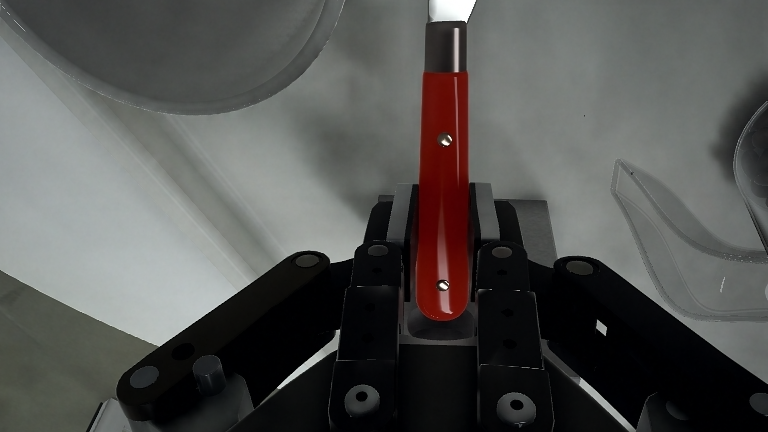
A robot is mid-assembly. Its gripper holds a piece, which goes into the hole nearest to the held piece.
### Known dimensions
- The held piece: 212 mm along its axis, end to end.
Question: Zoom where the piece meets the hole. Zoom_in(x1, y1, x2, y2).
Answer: zoom_in(280, 130, 530, 380)
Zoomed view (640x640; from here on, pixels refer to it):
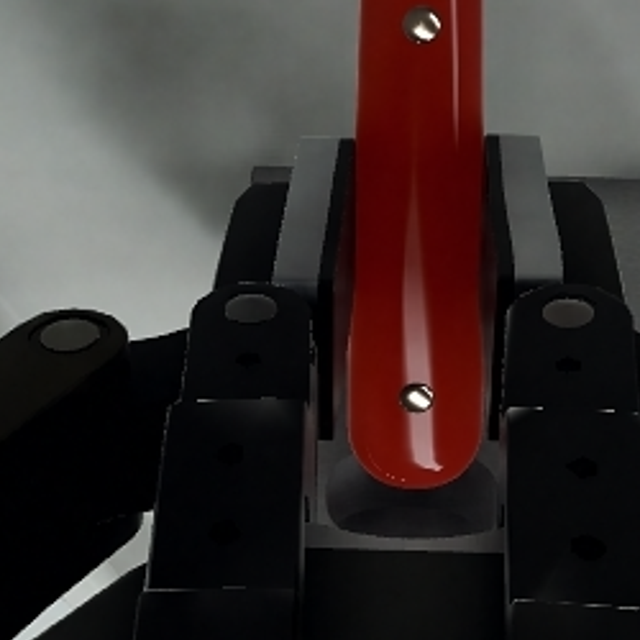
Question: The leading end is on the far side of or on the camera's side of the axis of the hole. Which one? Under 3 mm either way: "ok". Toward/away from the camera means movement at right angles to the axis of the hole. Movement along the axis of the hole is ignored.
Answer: ok
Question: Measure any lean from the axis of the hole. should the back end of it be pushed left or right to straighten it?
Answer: right
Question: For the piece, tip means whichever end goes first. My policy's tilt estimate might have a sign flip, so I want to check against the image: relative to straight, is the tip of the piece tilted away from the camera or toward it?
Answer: The tip is tilted toward the camera.
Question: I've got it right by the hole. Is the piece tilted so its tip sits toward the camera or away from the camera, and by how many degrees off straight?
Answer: Tip toward the camera, 16.9°
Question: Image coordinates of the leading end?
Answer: [413, 481]
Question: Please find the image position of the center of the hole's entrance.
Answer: [412, 495]
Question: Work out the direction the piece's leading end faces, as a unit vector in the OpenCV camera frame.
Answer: [0.02, 0.92, 0.39]
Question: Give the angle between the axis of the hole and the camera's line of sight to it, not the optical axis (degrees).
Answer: 40.1
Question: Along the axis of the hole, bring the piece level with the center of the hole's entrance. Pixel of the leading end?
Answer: [413, 493]
